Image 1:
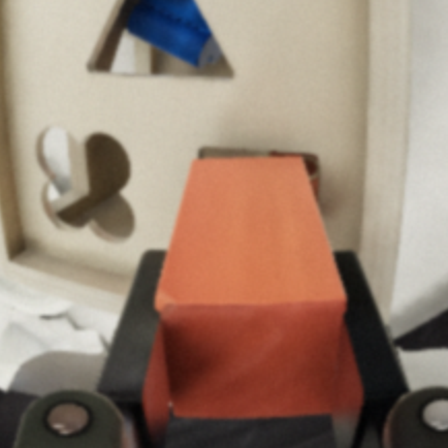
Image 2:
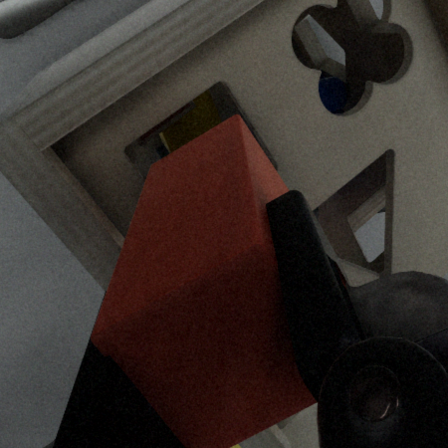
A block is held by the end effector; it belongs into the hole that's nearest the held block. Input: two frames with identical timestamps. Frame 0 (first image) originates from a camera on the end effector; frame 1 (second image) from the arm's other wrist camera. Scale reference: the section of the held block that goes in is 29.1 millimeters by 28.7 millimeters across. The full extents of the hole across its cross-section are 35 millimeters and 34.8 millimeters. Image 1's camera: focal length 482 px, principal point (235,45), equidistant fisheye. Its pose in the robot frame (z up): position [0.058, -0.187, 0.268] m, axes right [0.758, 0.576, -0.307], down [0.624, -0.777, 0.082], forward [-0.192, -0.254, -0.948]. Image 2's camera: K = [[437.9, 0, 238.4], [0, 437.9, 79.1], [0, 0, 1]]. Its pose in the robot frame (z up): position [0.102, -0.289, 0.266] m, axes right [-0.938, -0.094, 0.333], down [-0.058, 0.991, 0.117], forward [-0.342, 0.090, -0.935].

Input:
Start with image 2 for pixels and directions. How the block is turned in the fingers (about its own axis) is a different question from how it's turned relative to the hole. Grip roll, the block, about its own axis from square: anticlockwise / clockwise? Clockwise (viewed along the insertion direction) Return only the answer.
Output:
Anticlockwise
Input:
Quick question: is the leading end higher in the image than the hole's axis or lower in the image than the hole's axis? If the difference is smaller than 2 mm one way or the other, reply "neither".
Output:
Lower
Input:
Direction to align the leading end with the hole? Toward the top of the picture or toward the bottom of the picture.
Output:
Up
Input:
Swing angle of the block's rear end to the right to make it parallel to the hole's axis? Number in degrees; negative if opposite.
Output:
+16.8
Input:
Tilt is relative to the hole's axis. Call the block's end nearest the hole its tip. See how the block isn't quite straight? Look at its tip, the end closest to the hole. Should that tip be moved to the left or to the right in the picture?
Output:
Left
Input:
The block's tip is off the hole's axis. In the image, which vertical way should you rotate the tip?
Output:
Down
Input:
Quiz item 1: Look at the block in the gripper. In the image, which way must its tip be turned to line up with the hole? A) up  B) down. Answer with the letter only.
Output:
B
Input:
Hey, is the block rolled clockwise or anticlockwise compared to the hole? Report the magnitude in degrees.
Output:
Anticlockwise, 0.6 degrees
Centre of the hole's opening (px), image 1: (257,208)
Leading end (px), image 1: (248,205)
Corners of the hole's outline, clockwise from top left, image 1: (198,145), (319,154), (315,266), (202,252)
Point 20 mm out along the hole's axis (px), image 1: (235,239)
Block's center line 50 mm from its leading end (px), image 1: (253,330)
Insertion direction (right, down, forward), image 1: [0.31, -0.08, 0.95]
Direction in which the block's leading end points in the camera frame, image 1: [0.01, -0.15, 0.99]
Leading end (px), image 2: (221,179)
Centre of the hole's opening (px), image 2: (205,160)
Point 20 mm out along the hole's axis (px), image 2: (226,183)
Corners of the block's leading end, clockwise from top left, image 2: (149,165), (237,111), (291,193), (206,243)
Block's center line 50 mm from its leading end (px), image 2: (223,311)
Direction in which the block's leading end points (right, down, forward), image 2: [-0.05, -0.23, 0.97]
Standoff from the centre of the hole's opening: 7.8 mm
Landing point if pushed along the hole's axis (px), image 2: (213,170)
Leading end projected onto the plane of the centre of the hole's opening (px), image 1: (256,195)
